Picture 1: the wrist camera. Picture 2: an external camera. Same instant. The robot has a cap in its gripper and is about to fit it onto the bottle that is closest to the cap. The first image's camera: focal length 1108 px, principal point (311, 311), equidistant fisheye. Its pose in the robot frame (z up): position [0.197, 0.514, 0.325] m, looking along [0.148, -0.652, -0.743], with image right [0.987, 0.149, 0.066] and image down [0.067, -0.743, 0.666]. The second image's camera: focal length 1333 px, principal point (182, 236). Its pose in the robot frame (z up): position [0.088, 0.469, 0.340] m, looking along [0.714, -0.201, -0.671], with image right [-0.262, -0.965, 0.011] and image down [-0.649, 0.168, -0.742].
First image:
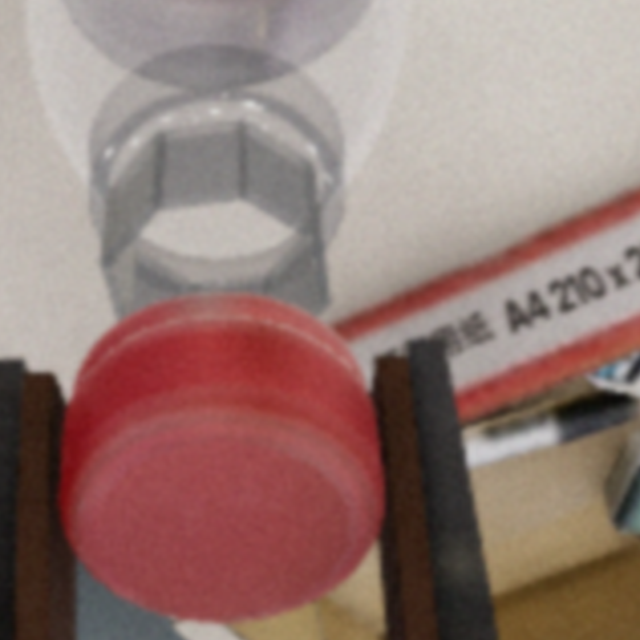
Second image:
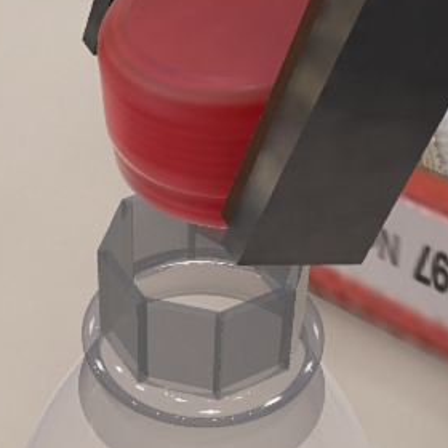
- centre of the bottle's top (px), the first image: (216, 284)
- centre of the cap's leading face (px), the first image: (219, 411)
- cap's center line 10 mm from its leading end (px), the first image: (221, 476)
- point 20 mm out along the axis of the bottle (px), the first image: (217, 413)
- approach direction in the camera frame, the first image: [-0.07, -0.67, 0.74]
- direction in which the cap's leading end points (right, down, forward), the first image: [-0.08, -0.58, 0.81]
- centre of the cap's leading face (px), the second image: (247, 138)
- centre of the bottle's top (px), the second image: (206, 243)
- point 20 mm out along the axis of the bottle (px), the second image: (210, 114)
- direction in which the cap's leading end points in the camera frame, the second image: [0.09, 0.72, 0.69]
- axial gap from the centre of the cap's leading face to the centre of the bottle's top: 15.0 mm
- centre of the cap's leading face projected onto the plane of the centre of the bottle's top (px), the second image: (242, 232)
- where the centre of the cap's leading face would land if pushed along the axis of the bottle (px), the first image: (218, 316)

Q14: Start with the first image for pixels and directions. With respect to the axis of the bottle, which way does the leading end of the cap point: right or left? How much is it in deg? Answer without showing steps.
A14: left, 0.4 degrees

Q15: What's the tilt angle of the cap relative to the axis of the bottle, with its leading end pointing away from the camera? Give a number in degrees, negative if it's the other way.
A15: 6.3

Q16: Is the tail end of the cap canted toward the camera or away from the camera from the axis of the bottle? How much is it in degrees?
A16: toward, 6.3 degrees

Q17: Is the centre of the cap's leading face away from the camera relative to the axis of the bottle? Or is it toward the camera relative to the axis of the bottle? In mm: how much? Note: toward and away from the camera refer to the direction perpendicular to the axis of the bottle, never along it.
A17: away, 5.0 mm

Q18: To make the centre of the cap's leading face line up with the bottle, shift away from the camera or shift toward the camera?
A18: toward
